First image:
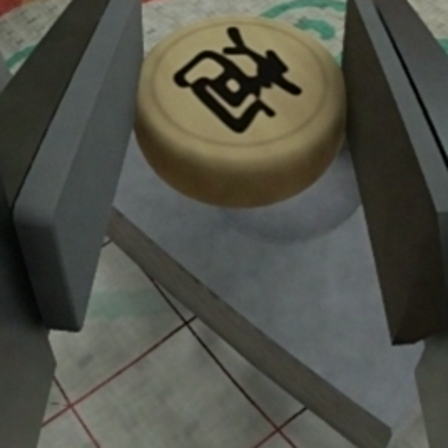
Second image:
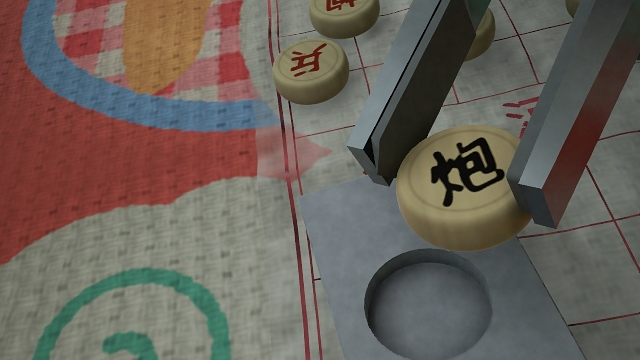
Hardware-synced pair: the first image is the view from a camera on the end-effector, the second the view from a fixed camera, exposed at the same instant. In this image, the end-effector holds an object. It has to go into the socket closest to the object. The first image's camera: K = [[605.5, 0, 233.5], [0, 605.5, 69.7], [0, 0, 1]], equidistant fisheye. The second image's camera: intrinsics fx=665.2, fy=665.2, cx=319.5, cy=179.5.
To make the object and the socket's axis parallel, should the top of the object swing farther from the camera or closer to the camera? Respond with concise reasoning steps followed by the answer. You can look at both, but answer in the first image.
Leading end at (239, 133)
10 mm back along its center line: (240, 82)
If it were straight, that would be at (228, 82)
The difference has a component of 1.5 px closer to the camera
At about 5.38 px/mm, that's 1.5 / 5.38 = 0.3 mm
Its top leans asin(0.3 / 10) = 2° that way, so its leading end points farther from the camera
=> Farther
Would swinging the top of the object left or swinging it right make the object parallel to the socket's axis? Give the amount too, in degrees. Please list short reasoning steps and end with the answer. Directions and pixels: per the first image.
Leading end at (239, 133)
10 mm back along its center line: (240, 82)
If it were straight, that would be at (228, 82)
The difference has a component of 11.3 px right
At about 7.82 px/mm, that's 11.3 / 7.82 = 1.4 mm
Its top leans asin(1.4 / 10) = 8° that way, so its leading end points left
=> Left, 8 degrees
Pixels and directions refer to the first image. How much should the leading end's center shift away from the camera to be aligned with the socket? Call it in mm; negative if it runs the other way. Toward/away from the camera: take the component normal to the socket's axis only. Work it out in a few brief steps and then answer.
The first image: leading end at (239, 133), socket at (289, 172)
The second image: leading end at (470, 204), socket at (427, 301)
Let g be the gap along the axis, d the offset away from the first image's camera, and s the offset to the right in the first image
s ≈ -6.8 mm
In the first image it looks 6.2 mm out along the axis: 0.61 g + 0.79 d + 0.04 s = 6.2
In the second image it looks 19.1 mm out along the axis: 0.49 g - 0.78 d + 0.39 s = 19.1
Solving: g = 25.8 mm, d = -11.7 mm
=> +11.7
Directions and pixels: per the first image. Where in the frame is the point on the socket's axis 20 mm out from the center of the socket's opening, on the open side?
(279, 96)
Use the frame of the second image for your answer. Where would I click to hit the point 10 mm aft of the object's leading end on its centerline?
(463, 171)
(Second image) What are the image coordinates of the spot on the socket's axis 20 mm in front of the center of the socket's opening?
(421, 254)
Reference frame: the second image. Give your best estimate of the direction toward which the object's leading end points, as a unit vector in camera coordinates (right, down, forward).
[0.29, 0.68, 0.67]
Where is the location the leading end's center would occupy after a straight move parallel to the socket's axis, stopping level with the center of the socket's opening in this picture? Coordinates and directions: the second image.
(471, 270)
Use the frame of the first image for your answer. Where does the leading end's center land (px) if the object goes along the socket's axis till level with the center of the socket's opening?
(259, 231)
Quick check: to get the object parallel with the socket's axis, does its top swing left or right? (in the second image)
Right
